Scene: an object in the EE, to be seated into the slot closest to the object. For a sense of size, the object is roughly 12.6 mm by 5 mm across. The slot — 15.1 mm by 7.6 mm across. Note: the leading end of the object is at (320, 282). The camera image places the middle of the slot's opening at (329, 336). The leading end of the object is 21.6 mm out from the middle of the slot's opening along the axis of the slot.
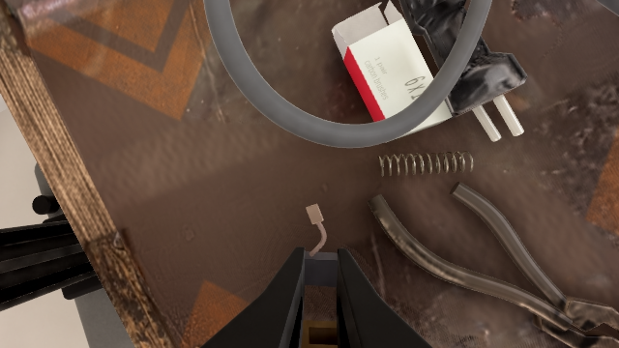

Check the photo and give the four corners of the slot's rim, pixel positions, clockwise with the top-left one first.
(308, 326), (350, 328), (351, 345), (307, 343)
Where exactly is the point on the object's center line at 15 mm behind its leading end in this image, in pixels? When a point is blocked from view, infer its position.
(320, 242)
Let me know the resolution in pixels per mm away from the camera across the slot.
2.2
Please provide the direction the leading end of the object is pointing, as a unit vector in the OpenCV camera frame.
[0.02, 0.96, 0.29]
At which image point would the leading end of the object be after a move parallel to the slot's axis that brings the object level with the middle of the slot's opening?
(320, 332)
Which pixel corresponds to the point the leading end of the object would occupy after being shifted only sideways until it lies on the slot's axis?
(330, 285)
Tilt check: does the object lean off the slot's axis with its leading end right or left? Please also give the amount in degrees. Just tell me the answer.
1.0° right
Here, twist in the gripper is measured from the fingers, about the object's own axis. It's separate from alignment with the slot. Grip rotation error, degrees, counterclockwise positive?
-5.6°
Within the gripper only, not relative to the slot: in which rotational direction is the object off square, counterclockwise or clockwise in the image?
Clockwise
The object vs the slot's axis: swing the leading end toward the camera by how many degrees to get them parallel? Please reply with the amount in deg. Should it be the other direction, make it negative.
-3.9
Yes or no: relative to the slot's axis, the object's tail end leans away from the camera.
yes
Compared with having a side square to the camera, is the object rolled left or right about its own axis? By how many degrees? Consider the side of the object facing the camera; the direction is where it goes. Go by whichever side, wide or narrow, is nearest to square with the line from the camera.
6.4° left
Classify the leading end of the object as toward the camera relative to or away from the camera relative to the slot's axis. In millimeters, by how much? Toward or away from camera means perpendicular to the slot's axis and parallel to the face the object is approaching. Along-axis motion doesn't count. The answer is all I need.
1.7 mm away
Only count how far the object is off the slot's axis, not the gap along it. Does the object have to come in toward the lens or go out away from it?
in
